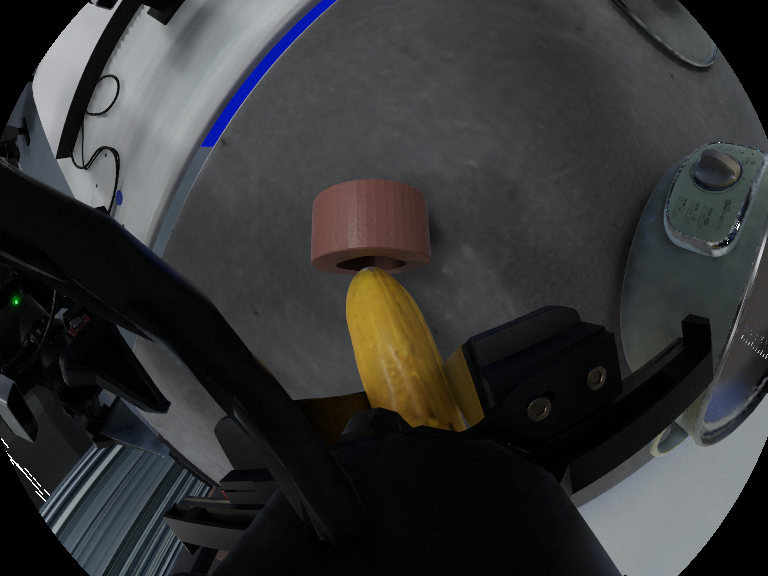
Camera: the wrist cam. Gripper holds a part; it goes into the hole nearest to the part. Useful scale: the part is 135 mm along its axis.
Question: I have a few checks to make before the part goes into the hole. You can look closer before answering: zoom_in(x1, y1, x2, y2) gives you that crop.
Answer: zoom_in(250, 210, 490, 450)
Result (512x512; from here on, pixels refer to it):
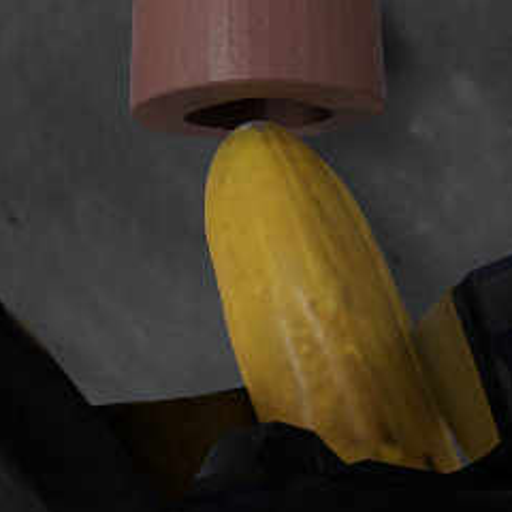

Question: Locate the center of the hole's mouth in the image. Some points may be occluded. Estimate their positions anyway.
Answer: (258, 116)

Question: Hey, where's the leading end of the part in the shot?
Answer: (243, 125)

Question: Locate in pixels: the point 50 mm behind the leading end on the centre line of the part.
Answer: (324, 335)

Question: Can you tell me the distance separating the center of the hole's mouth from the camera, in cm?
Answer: 14.3 cm

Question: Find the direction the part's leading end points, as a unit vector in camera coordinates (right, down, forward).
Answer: [-0.36, -0.90, 0.25]

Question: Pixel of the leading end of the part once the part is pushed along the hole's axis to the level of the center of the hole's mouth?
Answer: (242, 112)

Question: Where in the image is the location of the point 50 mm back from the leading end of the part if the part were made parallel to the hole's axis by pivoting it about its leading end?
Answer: (249, 347)

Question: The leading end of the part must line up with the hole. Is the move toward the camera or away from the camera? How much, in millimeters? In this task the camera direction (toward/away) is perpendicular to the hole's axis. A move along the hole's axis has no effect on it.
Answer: Unclear from this view: probably between 1 mm away and 11 mm away. A closer look or another angle would help.

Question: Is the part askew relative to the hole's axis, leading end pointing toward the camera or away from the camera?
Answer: Away

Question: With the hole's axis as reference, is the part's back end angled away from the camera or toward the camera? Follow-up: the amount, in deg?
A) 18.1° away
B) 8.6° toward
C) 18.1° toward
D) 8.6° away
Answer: B

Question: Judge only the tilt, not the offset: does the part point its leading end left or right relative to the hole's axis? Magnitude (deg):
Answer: Left, 18.6°

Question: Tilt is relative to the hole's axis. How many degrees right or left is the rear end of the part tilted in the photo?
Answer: 18.6° right.

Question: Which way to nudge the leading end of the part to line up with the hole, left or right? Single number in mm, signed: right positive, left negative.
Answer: 4

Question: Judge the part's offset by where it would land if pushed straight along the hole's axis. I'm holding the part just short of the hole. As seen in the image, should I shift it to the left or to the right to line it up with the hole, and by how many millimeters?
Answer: To the right, 4 mm

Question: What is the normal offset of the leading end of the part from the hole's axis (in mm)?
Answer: 6 mm
